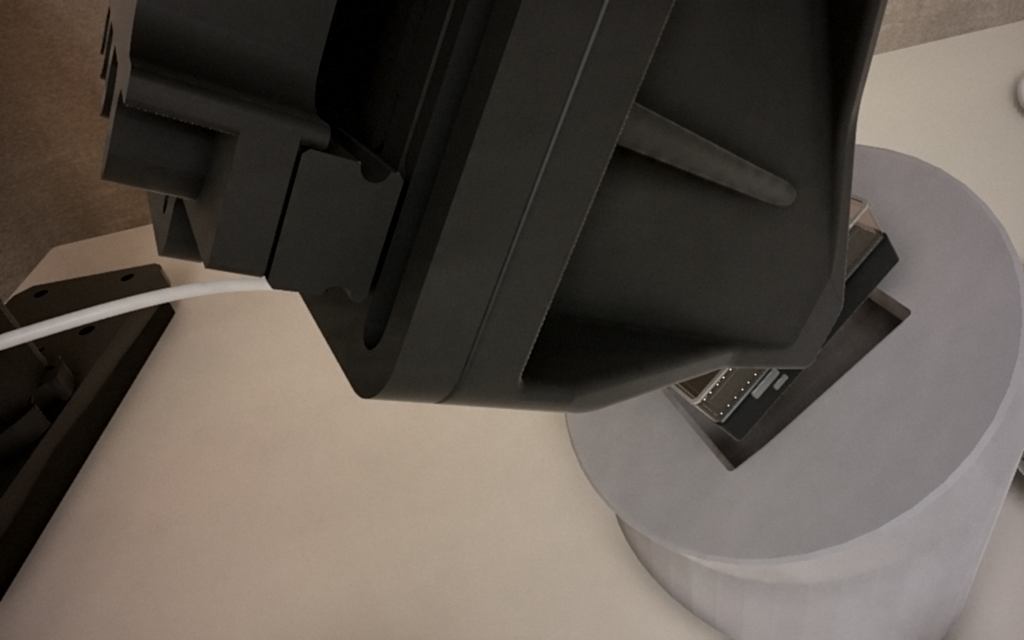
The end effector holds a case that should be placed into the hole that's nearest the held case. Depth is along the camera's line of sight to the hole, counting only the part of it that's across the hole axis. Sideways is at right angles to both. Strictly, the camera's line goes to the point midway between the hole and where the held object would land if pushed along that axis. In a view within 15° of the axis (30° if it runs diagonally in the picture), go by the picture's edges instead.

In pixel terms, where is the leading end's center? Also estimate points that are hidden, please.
(736, 301)
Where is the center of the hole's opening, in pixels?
(745, 329)
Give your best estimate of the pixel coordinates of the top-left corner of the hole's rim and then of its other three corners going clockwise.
(619, 340), (757, 207), (915, 313), (731, 475)
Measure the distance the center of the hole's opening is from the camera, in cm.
14.6 cm
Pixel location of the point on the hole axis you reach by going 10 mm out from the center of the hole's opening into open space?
(724, 306)
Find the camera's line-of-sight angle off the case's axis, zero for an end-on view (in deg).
38
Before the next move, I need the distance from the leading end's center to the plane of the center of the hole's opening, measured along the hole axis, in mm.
9.0
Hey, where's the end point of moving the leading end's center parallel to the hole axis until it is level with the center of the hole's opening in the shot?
(754, 321)
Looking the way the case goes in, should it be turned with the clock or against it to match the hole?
With it
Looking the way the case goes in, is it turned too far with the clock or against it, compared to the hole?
Against it
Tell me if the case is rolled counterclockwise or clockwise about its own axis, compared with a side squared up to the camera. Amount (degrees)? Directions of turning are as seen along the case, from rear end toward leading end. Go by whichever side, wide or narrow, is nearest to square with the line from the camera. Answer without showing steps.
13 degrees counterclockwise
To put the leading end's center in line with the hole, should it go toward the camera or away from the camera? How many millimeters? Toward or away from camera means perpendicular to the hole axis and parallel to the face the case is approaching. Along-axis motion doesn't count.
0.0 mm
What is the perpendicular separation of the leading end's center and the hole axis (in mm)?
2.2
